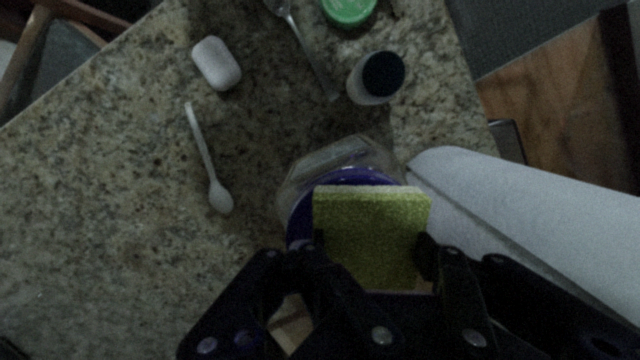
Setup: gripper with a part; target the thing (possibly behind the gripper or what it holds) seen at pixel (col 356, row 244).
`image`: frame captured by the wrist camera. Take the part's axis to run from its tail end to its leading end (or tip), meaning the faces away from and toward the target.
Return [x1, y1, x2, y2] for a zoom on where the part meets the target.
[230, 70, 520, 360]
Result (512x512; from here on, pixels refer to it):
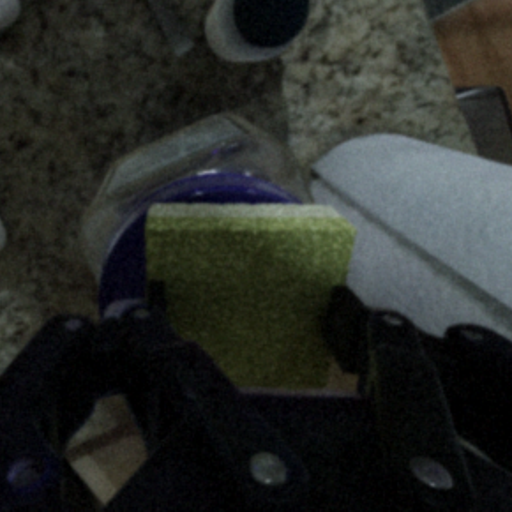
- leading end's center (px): (229, 325)
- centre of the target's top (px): (222, 307)
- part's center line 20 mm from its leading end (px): (236, 361)
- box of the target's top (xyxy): [99, 189, 347, 407]
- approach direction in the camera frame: [0.01, -0.29, 0.96]
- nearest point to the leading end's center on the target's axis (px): (226, 324)
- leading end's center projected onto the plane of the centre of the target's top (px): (225, 308)
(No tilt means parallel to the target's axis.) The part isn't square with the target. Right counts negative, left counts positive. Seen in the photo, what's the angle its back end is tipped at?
2°
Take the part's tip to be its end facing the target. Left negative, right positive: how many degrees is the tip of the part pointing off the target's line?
2°
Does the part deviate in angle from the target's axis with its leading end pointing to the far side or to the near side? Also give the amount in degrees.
near side, 6°
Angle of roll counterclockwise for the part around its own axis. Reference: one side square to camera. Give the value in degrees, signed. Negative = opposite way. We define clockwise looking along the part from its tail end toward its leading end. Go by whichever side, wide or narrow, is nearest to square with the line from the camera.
-13
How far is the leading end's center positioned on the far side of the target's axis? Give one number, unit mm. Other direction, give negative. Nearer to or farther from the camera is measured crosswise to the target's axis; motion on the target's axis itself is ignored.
1
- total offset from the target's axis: 1 mm
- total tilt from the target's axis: 6°
